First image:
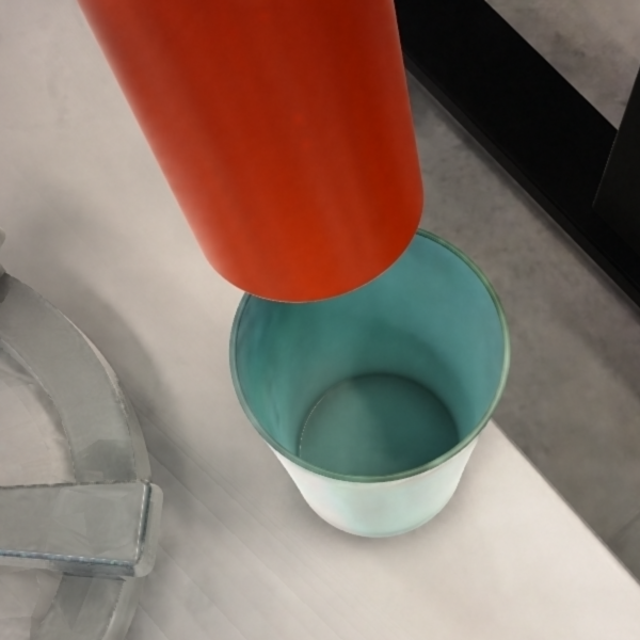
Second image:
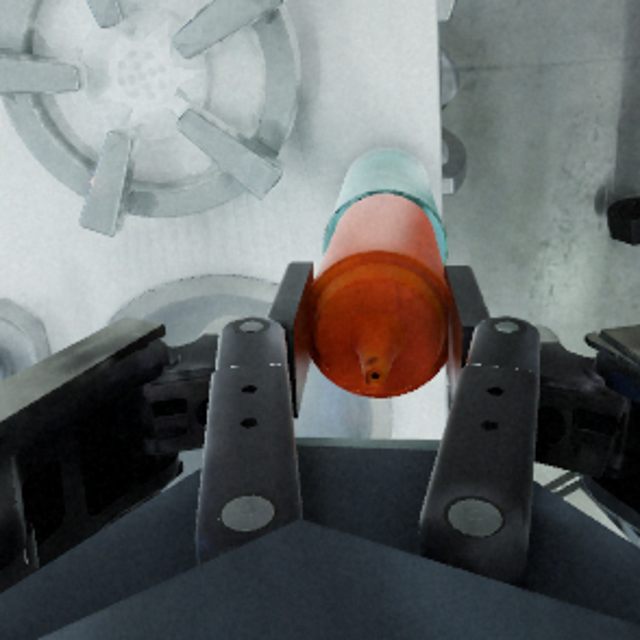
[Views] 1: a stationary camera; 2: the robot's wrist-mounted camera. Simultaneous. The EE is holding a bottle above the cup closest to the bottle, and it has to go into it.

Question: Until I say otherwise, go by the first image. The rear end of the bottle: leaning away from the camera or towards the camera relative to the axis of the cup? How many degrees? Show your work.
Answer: If it were straight, the bottle would be seen about 29° from end-on
It's seen about 39° from end-on
Its rear end leans 39 - 29 = 10° away from the camera, so its leading end points towards the camera
Answer: away, 10 degrees

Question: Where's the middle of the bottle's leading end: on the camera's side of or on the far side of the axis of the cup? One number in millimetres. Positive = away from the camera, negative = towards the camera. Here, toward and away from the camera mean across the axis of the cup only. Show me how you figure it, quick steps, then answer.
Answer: The first image: leading end at [310, 208], cup at [371, 344]
The second image: leading end at [384, 243], cup at [385, 249]
Let g be the gap along the axis, d the offset away from the first image's camera, and s the offset to the right in the first image
s ≈ -6.8 mm
In the first image it looks 20.9 mm out along the axis: 0.36 g + 0.93 d + 0.05 s = 20.9
In the second image it looks -2.0 mm out along the axis: 0.41 g - 0.8 d + 0.43 s = -2.0
Solving: g = 26.7 mm, d = 12.5 mm
Answer: +12.5

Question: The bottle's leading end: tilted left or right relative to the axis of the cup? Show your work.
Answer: Leading end at [310, 208]
30 mm back along its center line: [264, 63]
If it were straight, that would be at [291, 91]
The difference has a component of 24.3 px left
At about 8.15 px/mm, that's 24.3 / 8.15 = 3.0 mm
Its rear end leans asin(3.0 / 30) = 6° that way, so its leading end points right
Answer: right

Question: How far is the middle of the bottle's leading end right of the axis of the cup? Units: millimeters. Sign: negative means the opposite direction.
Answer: -6.8
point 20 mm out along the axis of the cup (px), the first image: [367, 296]
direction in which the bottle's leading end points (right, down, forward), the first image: [0.06, 0.50, 0.87]
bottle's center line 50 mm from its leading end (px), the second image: [381, 284]
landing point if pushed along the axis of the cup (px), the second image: [385, 214]
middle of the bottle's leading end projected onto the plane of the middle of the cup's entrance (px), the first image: [322, 282]
